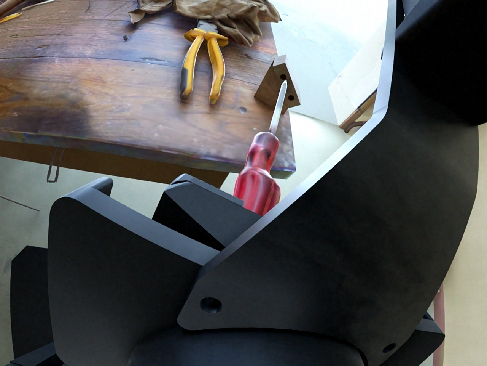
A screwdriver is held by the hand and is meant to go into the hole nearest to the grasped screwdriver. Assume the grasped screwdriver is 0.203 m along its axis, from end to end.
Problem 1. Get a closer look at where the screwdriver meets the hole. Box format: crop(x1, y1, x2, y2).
crop(240, 20, 340, 120)
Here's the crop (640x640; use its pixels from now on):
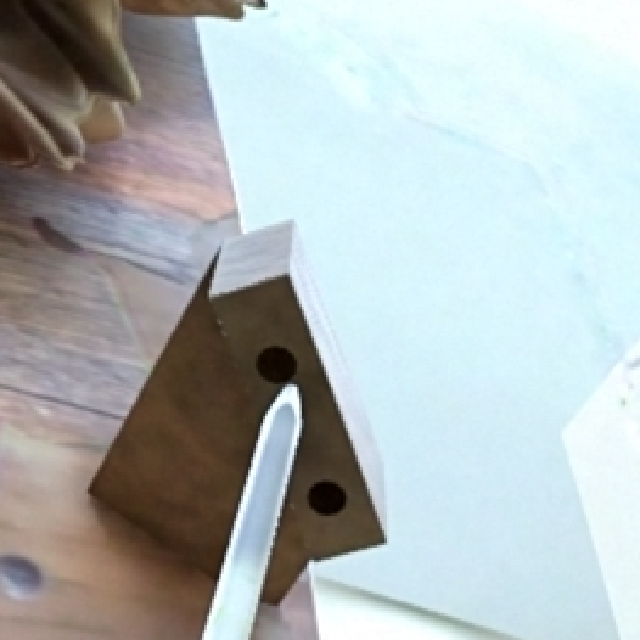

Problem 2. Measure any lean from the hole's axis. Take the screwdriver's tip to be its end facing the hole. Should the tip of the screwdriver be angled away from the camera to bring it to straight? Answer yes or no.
yes

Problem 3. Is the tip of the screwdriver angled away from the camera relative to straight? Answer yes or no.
no

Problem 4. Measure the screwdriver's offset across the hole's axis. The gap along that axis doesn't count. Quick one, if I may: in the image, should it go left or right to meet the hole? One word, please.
left

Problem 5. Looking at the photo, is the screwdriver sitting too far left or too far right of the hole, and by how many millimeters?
Too far right, 2.8 mm

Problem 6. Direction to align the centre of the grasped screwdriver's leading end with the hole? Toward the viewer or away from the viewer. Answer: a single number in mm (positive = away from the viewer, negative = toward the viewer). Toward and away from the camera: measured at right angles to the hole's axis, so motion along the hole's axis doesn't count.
-2.6

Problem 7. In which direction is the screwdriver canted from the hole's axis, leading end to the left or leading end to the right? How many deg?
5.5° right

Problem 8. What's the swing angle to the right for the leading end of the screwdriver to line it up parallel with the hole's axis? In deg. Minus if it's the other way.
-5.5

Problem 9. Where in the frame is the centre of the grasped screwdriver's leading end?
(291, 391)

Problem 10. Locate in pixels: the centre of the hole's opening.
(276, 365)

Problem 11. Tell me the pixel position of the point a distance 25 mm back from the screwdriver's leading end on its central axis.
(269, 464)

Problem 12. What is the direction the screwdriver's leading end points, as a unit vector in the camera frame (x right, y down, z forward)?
[0.27, -0.77, 0.59]

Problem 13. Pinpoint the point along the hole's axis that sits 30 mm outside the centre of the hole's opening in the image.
(269, 430)

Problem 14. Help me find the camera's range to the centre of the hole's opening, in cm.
26.4 cm

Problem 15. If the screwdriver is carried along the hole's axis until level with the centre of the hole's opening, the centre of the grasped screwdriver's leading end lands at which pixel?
(292, 381)

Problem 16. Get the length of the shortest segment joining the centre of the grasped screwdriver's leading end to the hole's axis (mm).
3.8
